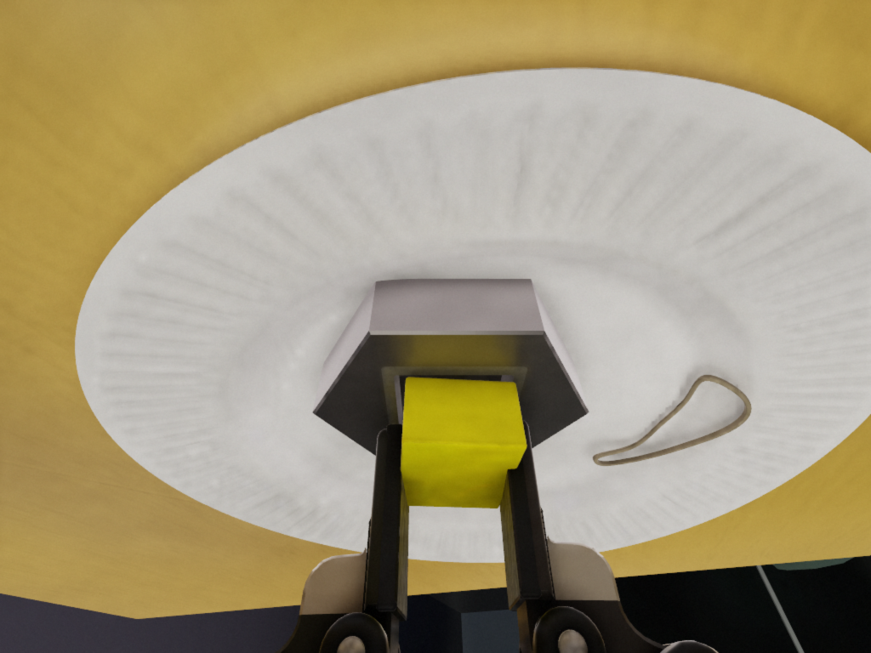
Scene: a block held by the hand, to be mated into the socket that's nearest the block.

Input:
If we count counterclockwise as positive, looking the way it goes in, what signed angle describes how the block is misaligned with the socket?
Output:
-4°
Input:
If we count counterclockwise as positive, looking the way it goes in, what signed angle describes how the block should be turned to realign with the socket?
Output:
4°
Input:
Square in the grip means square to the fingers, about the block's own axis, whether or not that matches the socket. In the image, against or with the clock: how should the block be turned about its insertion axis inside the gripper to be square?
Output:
against the clock
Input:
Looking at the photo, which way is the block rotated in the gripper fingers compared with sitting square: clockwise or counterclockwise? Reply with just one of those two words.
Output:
clockwise
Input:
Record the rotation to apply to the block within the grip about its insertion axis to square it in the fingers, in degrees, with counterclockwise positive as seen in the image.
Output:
+7°
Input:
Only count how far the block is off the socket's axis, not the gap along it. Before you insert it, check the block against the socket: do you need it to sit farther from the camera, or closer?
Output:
Farther
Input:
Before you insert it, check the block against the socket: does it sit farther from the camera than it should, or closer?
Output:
Closer
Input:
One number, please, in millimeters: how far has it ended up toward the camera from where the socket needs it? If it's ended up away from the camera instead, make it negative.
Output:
+2.1 mm
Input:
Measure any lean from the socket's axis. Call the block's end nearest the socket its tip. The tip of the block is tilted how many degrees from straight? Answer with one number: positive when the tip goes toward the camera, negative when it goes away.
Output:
-2°
